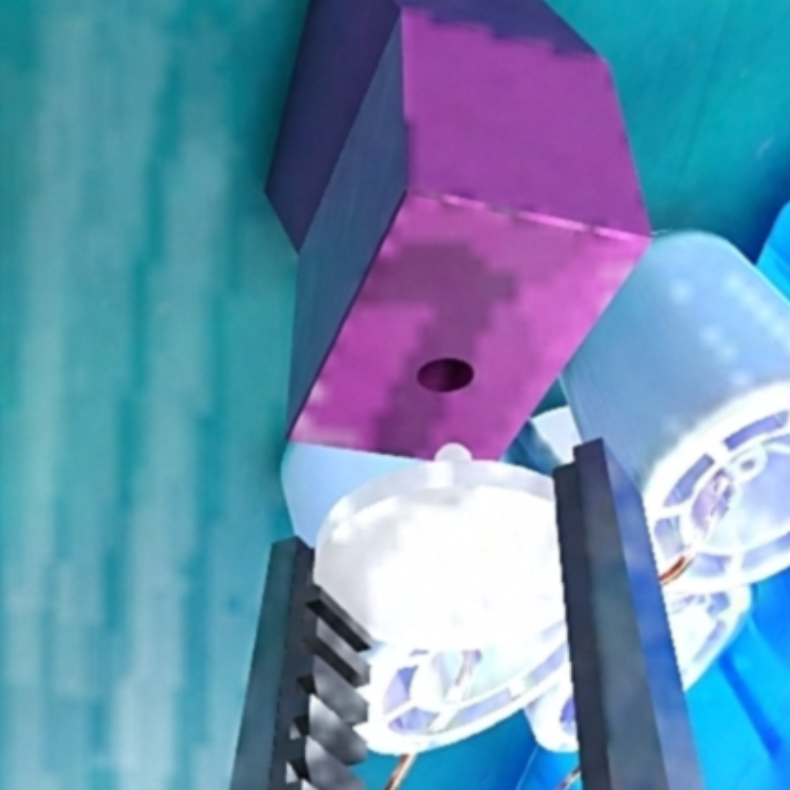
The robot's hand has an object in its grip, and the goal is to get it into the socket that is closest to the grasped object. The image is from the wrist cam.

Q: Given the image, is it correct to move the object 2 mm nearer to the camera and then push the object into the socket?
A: No. Swing the object's back end 6 deg further from the camera, pivoting on its leading end. Then make that move, and guide it straight in.
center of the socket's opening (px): [445, 375]
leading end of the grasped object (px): [452, 451]
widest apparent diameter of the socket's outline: 58 px
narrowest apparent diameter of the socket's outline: 34 px
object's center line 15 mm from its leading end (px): [457, 564]
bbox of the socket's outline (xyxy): [416, 358, 474, 392]
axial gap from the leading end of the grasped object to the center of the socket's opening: 10 mm
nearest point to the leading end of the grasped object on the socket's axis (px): [449, 443]
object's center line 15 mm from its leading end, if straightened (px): [459, 571]
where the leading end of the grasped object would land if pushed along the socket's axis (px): [449, 383]
